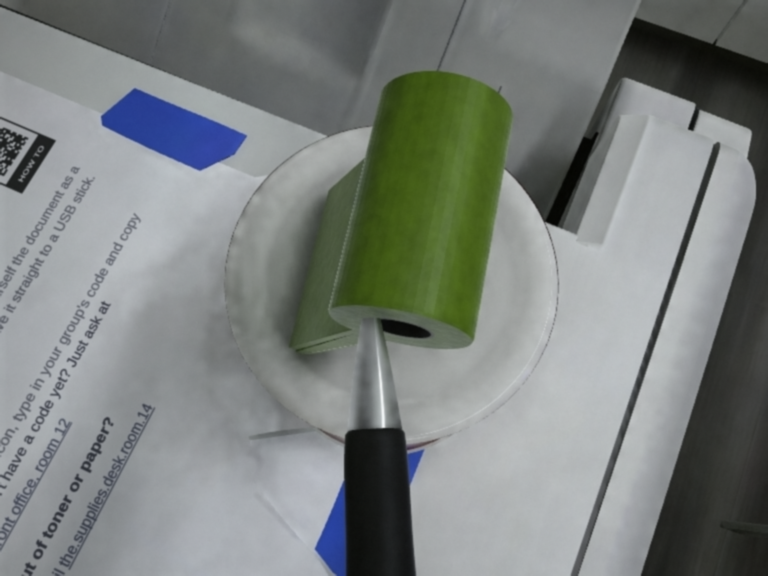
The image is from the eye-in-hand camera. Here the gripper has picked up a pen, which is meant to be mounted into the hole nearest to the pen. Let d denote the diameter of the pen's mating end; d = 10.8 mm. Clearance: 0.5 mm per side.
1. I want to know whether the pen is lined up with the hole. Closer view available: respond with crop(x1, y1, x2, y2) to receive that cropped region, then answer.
crop(220, 230, 560, 570)
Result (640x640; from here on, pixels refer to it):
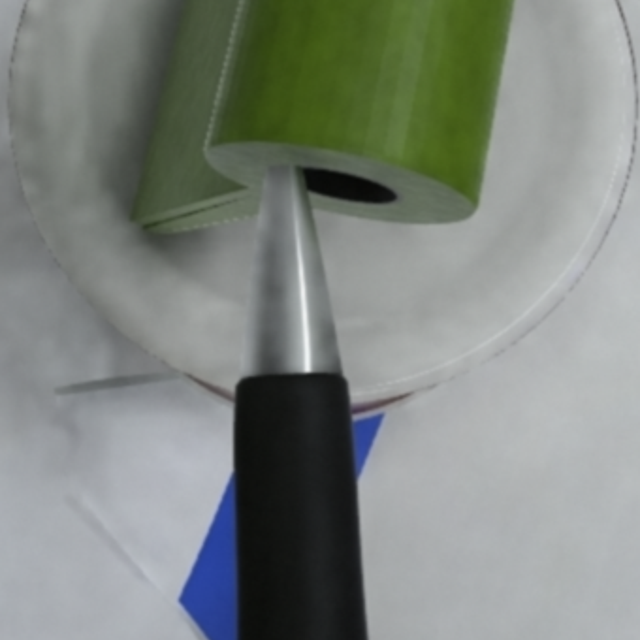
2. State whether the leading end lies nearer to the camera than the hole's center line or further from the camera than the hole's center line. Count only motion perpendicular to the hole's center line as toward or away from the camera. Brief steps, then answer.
Leading end at (283, 168), hole at (338, 186)
Gap along the axis ≈ 1.5 mm
Pushed straight in, it lands at (287, 153)
Its miss has a component of 21.3 px nearer to the camera
Scale that way ≈ 2.38 px/mm
Offset = 21.3 / 2.38 = 8.9 mm
So: Nearer
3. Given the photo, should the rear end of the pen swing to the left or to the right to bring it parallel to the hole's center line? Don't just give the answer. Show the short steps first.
Leading end at (283, 168)
30 mm back along its center line: (297, 507)
If it were straight, that would be at (210, 500)
The difference has a component of 86.6 px to the right
At about 11.61 px/mm, that's 86.6 / 11.61 = 7.5 mm
Its rear end leans asin(7.5 / 30) = 14° that way, so its leading end points to the left
So: Left
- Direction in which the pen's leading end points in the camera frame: [-0.04, -0.96, 0.27]
